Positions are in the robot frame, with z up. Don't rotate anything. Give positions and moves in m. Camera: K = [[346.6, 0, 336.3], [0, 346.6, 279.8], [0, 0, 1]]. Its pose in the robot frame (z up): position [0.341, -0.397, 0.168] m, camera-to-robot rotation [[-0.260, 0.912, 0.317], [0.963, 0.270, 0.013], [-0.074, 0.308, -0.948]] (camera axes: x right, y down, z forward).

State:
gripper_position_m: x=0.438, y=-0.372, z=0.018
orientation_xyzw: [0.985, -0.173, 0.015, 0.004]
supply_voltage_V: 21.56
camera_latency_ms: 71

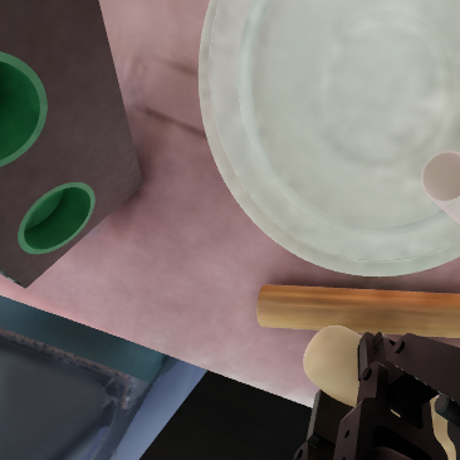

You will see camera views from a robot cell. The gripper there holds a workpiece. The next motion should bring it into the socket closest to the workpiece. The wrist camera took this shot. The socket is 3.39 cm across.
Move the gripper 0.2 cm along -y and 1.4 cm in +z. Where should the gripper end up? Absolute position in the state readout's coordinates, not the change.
x=0.438, y=-0.374, z=0.032
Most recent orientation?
[0.985, -0.173, 0.015, 0.004]
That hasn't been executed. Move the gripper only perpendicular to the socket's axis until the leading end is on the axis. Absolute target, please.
x=0.451, y=-0.376, z=0.022
